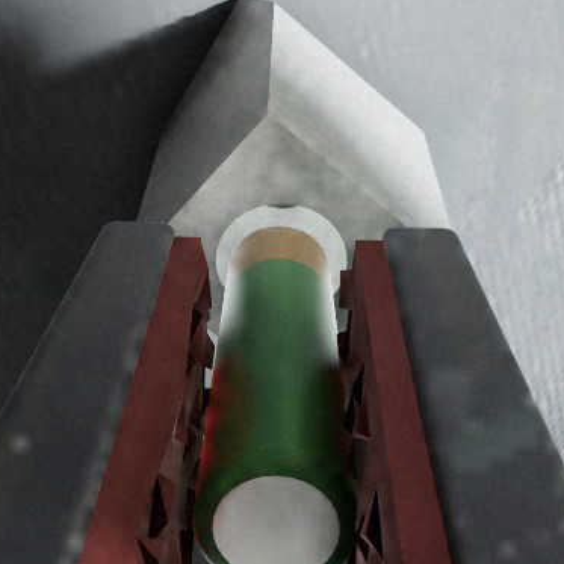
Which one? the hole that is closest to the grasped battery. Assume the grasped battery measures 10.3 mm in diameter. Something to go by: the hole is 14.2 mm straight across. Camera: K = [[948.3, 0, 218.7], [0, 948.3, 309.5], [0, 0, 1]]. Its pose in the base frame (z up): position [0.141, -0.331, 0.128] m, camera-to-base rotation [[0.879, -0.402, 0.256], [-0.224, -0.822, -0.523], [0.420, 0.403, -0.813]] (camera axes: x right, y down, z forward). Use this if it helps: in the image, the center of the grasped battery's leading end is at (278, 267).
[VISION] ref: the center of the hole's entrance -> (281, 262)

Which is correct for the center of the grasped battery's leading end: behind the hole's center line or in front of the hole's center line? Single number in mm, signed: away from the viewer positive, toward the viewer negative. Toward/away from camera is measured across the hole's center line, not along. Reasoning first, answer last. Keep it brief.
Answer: Leading end at (278, 267), hole at (281, 262)
Gap along the axis ≈ 4.7 mm
Pushed straight in, it lands at (279, 244)
Its miss has a component of 17.3 px toward the viewer
Scale that way ≈ 8.04 px/mm
Offset = 17.3 / 8.04 = 2.2 mm
=> -2.2
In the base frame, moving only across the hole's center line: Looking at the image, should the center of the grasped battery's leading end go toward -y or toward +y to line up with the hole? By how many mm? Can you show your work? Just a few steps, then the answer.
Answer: Move to the right ≈ 0.2 mm, along [0.85, -0.21, 0.48]
Move away from the viewer ≈ 2.2 mm, along [-0.18, -0.98, -0.10]
y: 0.2 × -0.21 + 2.2 × -0.98 = -2.2 mm
=> -y, 2.2 mm
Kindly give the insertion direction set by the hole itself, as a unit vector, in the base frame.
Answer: [0.49, 0.00, -0.87]
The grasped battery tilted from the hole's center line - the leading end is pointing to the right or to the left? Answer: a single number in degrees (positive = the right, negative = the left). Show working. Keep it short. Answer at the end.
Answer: Leading end at (278, 267)
30 mm back along its center line: (277, 411)
If it were straight, that would be at (273, 466)
The difference has a component of 2.4 px to the right
At about 13.25 px/mm, that's 2.4 / 13.25 = 0.2 mm
Its back end leans asin(0.2 / 30) = 0° that way
=> 0
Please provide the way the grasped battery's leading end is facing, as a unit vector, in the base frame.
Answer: [0.45, -0.16, -0.88]
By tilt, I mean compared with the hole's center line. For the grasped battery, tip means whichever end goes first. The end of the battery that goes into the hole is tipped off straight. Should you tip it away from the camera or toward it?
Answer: toward
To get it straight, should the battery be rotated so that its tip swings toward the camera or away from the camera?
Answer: Toward the camera
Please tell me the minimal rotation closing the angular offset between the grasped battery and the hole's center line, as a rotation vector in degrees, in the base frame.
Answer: [8, -2, 5]
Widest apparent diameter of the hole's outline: 131 px
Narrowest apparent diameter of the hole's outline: 112 px
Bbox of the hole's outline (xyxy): [216, 204, 346, 316]
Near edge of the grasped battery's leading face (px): (279, 221)
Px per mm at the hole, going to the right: 9.2
